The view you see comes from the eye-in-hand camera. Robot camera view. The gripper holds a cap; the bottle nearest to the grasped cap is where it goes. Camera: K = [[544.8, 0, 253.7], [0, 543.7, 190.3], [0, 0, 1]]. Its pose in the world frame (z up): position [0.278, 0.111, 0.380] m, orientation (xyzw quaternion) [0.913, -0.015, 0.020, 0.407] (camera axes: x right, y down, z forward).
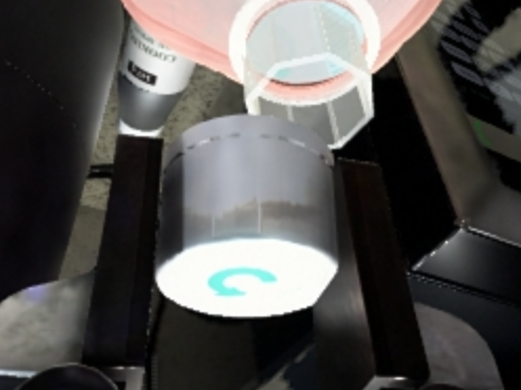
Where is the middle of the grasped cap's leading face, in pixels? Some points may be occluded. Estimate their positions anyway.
(249, 169)
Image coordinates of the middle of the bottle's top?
(310, 108)
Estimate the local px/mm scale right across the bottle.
5.3
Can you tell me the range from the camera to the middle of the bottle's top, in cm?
10.5 cm
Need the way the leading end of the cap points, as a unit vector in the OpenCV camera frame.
[-0.01, -0.83, 0.56]
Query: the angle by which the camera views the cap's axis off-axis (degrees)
53.4°
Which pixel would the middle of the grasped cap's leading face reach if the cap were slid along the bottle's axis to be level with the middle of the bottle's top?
(246, 129)
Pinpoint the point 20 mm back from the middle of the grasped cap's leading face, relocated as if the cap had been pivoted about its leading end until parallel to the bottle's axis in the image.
(254, 259)
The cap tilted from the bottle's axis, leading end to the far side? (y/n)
no
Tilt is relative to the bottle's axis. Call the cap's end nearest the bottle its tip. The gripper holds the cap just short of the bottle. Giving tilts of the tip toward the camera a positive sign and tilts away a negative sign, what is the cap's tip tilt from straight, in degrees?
+7.3°
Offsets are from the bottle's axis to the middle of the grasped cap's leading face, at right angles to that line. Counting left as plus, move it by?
-12.6 mm
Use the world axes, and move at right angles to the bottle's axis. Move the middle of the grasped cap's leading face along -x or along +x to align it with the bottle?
+x
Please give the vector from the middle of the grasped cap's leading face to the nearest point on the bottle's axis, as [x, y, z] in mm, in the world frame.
[12.1, 4.7, 0.0]
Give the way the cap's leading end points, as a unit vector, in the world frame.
[0.04, 0.13, -0.99]
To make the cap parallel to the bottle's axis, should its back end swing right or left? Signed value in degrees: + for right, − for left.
3.0
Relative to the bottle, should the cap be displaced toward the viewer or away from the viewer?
Toward the viewer
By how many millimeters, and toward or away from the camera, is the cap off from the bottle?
3.4 mm away from the camera.
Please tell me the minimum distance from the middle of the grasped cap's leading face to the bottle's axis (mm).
13.0 mm
